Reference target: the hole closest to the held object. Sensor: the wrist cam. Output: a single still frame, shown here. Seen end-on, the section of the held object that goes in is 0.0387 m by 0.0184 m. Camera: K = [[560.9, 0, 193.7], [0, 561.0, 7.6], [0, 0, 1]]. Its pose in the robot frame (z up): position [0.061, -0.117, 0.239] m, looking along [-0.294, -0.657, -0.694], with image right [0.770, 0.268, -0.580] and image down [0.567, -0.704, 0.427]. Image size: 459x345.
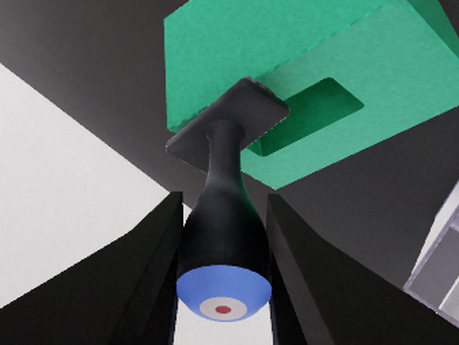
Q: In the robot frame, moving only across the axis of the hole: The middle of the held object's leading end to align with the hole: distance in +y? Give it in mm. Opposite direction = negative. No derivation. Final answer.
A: -5.2

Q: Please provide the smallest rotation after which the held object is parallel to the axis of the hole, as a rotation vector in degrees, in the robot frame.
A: [4, 8, -4]

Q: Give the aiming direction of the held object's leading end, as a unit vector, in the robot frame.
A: [-0.53, -0.10, -0.84]

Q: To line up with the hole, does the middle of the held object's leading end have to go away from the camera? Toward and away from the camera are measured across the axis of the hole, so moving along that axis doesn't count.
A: Yes

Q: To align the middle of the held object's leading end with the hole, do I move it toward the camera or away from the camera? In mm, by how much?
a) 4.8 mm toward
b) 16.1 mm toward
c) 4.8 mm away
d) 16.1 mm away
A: d

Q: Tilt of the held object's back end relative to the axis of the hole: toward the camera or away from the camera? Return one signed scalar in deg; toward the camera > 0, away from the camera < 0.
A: 9

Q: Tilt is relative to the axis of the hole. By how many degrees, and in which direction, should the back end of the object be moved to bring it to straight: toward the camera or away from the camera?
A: 9°, away from the camera

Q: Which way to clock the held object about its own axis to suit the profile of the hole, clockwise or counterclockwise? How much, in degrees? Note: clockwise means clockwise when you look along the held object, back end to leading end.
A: Clockwise, 11°

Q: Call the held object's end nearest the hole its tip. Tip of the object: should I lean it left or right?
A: Left.
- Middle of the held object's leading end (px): [225, 112]
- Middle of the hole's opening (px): [293, 120]
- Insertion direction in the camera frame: [-0.06, -0.69, 0.72]
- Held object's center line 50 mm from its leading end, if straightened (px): [246, 278]
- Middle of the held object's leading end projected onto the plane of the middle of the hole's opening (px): [224, 102]
